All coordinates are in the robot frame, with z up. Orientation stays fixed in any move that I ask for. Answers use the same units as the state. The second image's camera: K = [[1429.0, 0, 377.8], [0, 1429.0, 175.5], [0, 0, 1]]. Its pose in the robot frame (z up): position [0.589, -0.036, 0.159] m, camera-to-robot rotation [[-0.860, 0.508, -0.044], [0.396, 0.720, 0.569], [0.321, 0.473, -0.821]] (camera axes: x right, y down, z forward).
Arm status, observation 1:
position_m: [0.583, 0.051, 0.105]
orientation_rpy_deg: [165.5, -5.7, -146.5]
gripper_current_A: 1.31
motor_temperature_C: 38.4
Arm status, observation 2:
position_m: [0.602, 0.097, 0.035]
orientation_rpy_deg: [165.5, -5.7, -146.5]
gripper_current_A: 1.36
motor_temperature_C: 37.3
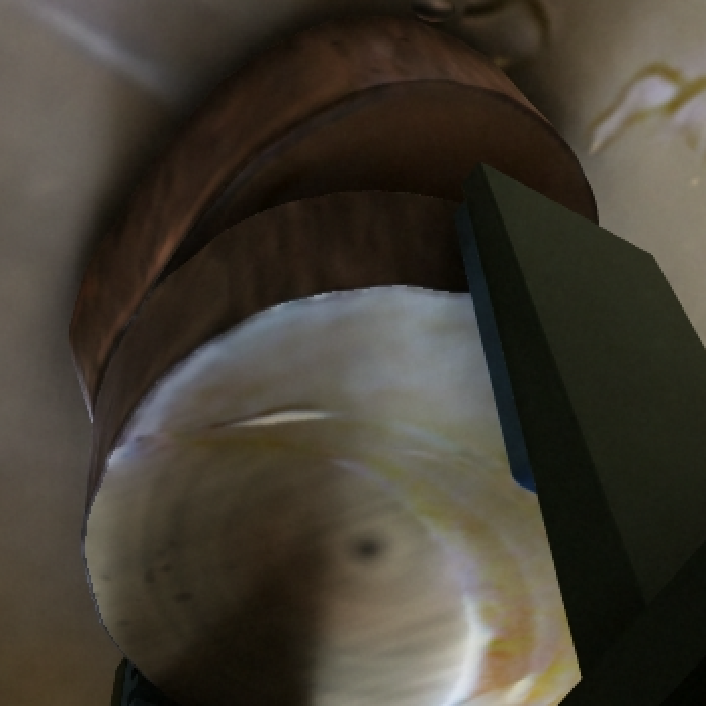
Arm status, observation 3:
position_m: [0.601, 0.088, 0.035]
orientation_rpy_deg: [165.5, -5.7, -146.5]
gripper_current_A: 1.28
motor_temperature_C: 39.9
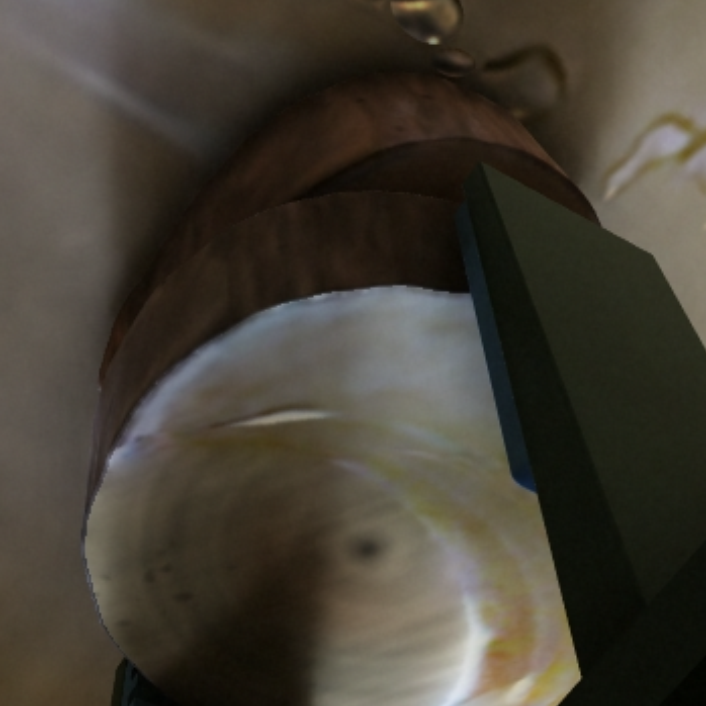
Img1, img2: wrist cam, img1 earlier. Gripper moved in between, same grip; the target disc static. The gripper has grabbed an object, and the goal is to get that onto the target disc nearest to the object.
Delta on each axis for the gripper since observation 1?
[0.018, 0.037, -0.070]
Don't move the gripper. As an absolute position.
[0.601, 0.088, 0.035]
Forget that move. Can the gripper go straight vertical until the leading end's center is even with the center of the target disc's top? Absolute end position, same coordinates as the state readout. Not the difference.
[0.601, 0.088, 0.024]
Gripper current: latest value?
1.28 A
